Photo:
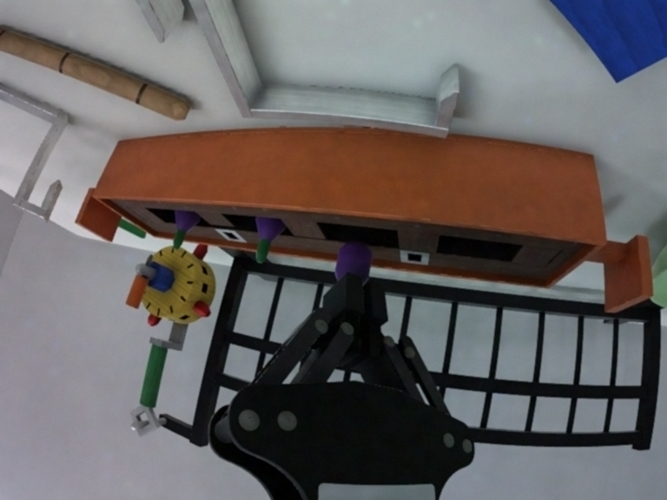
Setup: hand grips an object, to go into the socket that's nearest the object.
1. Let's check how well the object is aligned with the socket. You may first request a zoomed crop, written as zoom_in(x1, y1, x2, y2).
zoom_in(290, 200, 430, 340)
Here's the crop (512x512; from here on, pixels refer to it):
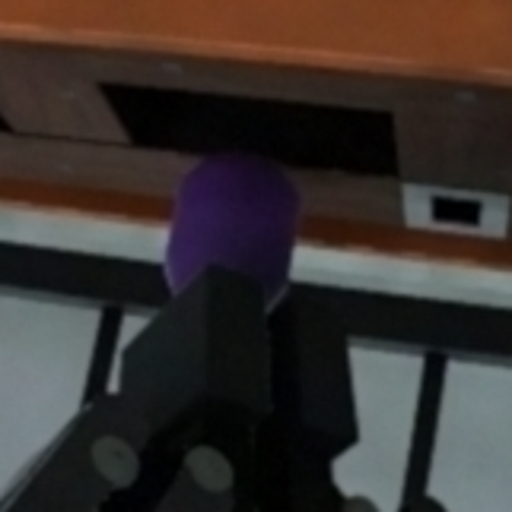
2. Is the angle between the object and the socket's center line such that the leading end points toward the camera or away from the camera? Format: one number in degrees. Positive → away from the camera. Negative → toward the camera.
7
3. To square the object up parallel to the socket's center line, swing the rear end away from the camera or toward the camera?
Away
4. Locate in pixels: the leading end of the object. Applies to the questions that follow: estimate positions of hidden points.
(245, 170)
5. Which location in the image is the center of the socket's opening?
(249, 132)
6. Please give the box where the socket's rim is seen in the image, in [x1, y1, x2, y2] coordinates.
[84, 79, 401, 182]
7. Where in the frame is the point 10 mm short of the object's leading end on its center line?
(232, 243)
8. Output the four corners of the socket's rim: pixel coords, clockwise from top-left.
(84, 79), (394, 111), (401, 182), (128, 150)
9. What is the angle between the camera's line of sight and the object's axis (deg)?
63
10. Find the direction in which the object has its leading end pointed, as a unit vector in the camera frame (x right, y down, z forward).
[0.20, -0.88, 0.43]
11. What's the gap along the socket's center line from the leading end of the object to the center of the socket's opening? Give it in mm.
3.9 mm
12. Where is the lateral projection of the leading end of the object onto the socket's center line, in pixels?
(244, 161)
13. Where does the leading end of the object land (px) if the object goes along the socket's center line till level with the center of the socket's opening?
(251, 142)
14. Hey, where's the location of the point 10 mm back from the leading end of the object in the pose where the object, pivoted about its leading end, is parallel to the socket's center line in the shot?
(231, 246)
